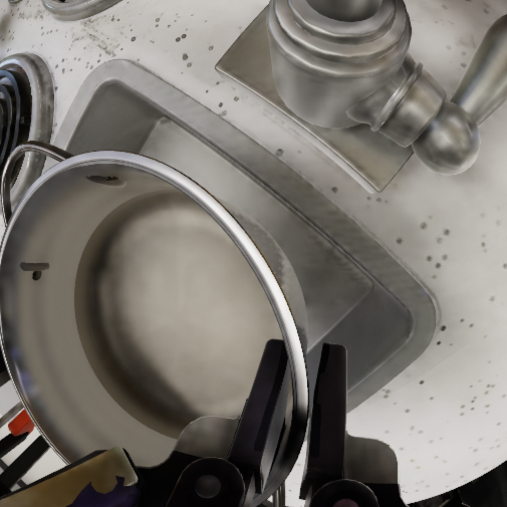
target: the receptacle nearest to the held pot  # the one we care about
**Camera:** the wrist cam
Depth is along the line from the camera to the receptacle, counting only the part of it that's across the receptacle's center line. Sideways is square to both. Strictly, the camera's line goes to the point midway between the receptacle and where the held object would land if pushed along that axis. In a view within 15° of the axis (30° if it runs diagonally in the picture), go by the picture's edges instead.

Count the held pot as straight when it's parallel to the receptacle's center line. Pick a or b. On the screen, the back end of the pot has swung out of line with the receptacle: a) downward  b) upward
b
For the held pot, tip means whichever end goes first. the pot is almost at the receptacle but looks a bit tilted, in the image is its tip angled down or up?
its tip is angled down.
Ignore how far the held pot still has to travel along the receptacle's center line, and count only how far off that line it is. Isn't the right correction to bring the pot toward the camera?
No
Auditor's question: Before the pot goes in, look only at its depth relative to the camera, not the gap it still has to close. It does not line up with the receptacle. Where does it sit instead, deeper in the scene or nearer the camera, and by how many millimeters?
Nearer the camera, 11.8 mm
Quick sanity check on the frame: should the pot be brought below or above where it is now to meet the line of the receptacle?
Above
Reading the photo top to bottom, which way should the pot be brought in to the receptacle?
Toward the top
